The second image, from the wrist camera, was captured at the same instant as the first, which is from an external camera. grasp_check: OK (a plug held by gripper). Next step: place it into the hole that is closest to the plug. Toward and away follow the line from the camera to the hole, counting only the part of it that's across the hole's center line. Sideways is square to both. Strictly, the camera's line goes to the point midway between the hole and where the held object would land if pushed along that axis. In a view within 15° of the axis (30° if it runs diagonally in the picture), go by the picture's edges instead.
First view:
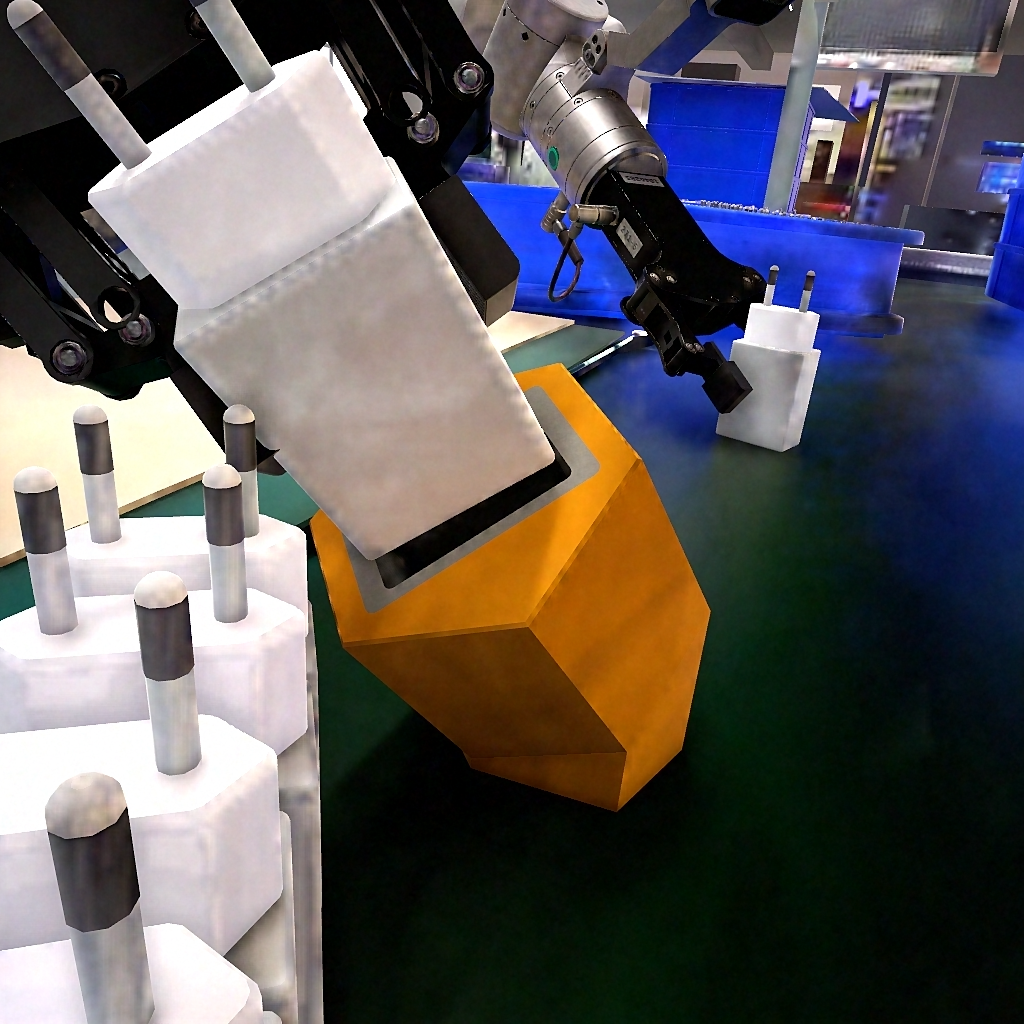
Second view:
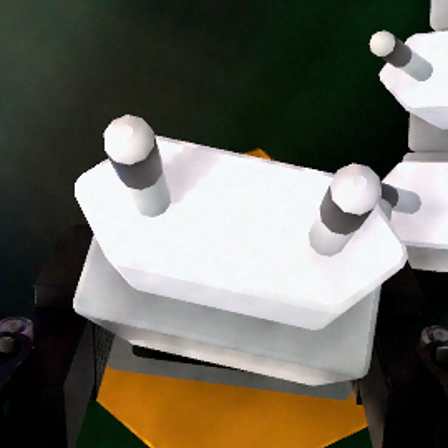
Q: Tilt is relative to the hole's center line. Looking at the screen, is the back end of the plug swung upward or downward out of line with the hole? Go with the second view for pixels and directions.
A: downward

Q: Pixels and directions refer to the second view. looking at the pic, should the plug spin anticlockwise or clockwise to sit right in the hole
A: anticlockwise

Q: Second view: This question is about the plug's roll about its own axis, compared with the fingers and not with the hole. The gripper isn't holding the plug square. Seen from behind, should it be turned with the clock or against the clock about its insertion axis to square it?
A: It should be turned against the clock.

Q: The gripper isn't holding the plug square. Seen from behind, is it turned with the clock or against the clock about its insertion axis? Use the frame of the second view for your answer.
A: It's turned with the clock.
